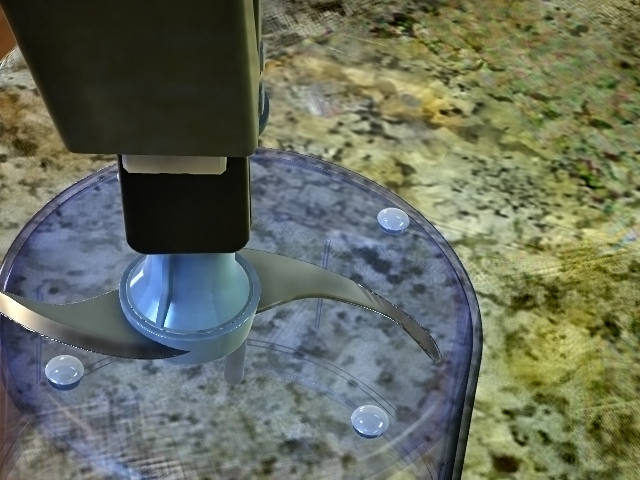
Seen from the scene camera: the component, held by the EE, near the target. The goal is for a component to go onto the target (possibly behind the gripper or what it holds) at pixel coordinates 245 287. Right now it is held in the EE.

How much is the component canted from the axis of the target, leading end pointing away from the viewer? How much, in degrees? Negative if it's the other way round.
1.2
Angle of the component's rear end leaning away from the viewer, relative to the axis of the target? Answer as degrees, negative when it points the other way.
-1.2
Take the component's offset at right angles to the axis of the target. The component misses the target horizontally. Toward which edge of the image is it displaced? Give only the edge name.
left
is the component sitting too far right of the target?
no
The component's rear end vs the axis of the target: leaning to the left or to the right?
left
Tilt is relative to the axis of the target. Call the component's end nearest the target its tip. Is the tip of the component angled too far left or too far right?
Too far right
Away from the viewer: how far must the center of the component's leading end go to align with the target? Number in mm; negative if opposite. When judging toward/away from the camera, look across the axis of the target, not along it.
30.5
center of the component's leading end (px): (189, 319)
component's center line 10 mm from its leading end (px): (190, 285)
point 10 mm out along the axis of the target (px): (248, 256)
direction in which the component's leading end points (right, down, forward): [-0.08, 0.72, 0.68]
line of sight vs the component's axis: 43.0°
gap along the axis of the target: 19.2 mm
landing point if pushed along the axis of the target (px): (185, 380)
